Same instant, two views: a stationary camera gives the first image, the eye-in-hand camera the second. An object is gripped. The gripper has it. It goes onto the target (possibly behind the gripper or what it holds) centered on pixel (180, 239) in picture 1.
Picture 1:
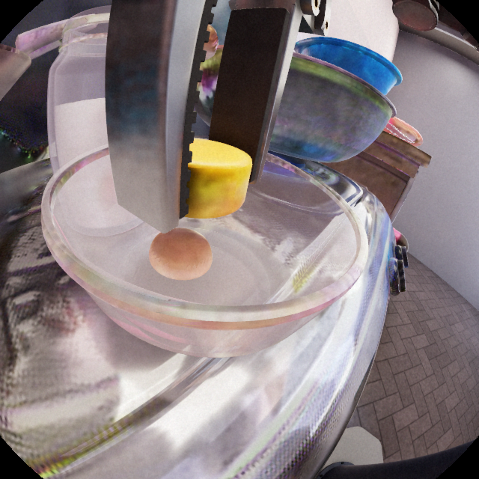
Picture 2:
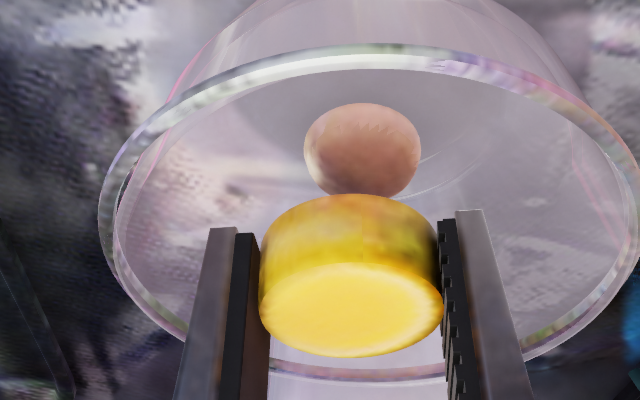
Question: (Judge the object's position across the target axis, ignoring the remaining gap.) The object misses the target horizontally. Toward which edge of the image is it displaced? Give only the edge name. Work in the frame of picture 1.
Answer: right
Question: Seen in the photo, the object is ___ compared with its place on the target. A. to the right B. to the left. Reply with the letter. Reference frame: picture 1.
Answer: A
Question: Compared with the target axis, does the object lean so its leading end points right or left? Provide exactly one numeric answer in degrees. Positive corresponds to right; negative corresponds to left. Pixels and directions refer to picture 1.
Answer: 0
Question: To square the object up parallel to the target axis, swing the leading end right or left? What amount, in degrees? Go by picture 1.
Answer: 0 degrees
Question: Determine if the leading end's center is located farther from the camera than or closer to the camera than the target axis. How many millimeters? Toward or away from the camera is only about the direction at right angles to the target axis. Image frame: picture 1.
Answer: 1 mm farther
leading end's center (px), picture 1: (195, 192)
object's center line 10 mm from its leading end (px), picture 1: (199, 162)
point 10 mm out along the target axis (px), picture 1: (182, 216)
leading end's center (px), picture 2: (349, 248)
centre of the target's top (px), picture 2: (363, 177)
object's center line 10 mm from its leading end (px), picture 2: (349, 294)
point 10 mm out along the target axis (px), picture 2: (364, 216)
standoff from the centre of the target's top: 19 mm
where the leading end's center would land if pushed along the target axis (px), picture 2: (349, 170)
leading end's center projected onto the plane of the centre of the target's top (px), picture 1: (190, 239)
